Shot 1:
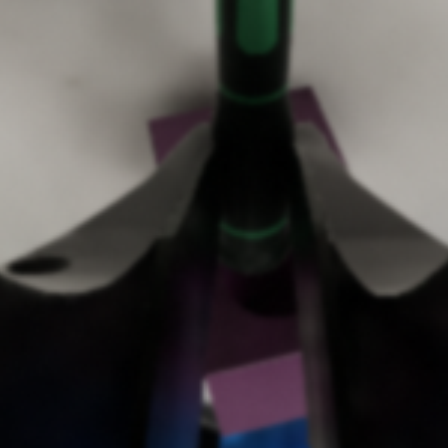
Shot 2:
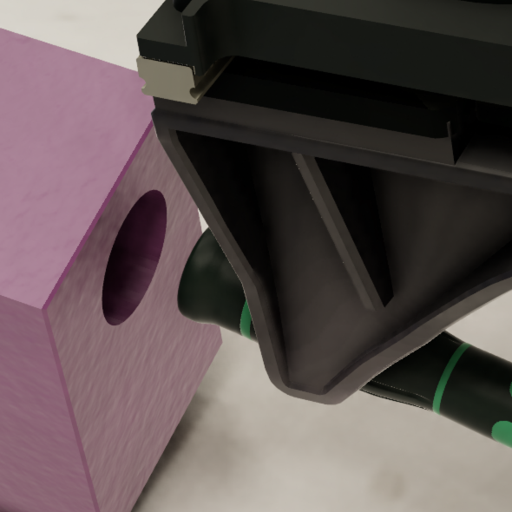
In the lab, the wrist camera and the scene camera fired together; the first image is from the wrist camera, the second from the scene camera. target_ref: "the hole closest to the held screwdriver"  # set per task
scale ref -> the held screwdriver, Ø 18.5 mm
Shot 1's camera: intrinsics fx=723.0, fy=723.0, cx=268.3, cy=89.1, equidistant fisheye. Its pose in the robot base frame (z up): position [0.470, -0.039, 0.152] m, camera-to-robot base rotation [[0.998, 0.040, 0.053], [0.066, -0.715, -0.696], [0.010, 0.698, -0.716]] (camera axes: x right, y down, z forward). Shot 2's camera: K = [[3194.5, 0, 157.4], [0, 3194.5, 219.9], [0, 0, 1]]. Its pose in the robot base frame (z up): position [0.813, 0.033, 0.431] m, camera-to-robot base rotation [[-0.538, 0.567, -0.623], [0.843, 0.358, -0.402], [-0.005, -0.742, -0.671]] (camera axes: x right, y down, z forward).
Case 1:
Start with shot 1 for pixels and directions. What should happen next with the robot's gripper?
Swing the held screwdriver's rear end 4° to the left and 4° toward the viewer, pivoting on its leading end. Shift the held screwdriver 5.2 mm to the right and 2.2 mm toward the viewer. Then guide it straight in.
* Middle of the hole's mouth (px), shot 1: [275, 272]
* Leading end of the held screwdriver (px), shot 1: [250, 243]
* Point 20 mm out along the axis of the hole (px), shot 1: [273, 223]
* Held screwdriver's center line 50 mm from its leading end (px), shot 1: [253, 70]
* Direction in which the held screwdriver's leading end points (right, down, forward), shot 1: [-0.03, 0.76, 0.65]
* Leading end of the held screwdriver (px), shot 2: [199, 264]
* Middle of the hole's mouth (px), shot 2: [134, 257]
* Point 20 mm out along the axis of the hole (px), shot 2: [241, 294]
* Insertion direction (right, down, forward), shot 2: [-0.89, -0.30, 0.34]
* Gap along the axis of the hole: 9.6 mm
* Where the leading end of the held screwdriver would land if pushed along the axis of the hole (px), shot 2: [149, 247]
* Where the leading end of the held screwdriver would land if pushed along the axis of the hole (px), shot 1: [253, 266]
